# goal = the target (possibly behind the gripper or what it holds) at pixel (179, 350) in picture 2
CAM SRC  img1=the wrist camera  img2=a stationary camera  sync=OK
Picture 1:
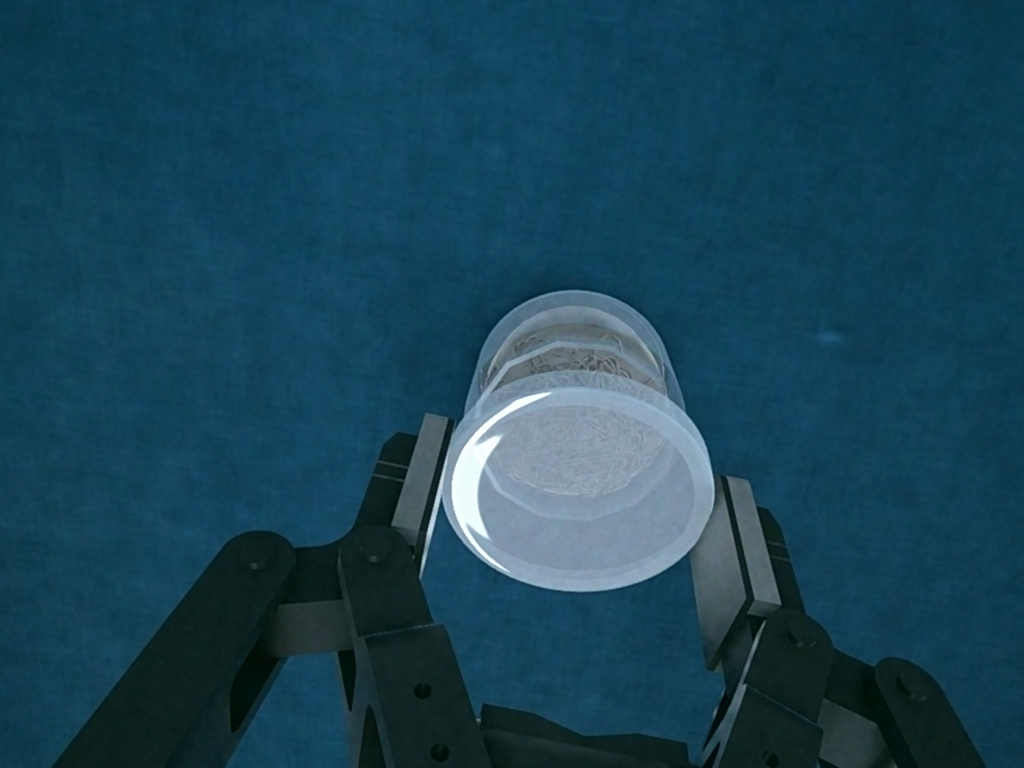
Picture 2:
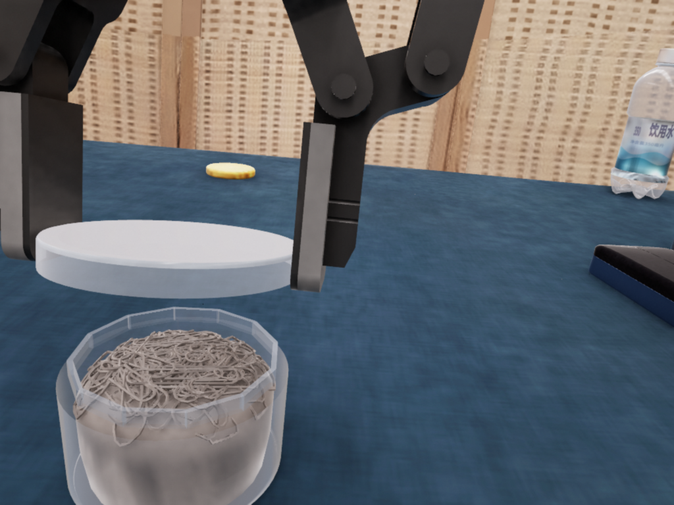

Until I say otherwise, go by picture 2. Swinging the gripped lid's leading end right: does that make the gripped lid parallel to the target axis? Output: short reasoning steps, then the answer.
Leading end at (177, 265)
10 mm back along its center line: (178, 225)
If it were straight, that would be at (176, 226)
The difference has a component of 2.1 px right
At about 4.34 px/mm, that's 2.1 / 4.34 = 0.5 mm
Its tail end leans asin(0.5 / 10) = 3° that way, so its leading end points left
Final answer: yes
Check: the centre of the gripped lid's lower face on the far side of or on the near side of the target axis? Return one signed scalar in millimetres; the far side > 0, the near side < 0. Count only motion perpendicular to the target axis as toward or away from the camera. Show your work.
Picture 2: leading end at (177, 265), target at (179, 350)
Picture 1: leading end at (575, 479), target at (574, 436)
Let g be the gap along the axis, d the offset away from picture 2's camera, and s the offset to the right in picture 2
s ≈ -0.3 mm
In picture 2 it looks 20.7 mm out along the axis: 0.86 g + 0.51 d = 20.7
In picture 1 it looks 9.9 mm out along the axis: 0.48 g + 0.87 d + 0.07 s = 9.9
Solving: g = 25.7 mm, d = -2.8 mm
Final answer: -2.8
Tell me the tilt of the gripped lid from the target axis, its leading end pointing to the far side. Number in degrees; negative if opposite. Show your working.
If it were straight, the gripped lid would be seen about 68° from end-on
It's seen about 78° from end-on
Its tail end leans 78 - 68 = 10° to the far side, so its leading end points to the near side
Final answer: -10
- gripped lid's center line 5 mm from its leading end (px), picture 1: (575, 494)
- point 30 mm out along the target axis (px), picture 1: (576, 500)
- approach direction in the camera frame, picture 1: [0.06, -0.42, 0.91]
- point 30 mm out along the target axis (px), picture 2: (178, 244)
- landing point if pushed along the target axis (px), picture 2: (178, 355)
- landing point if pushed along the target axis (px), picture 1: (574, 427)
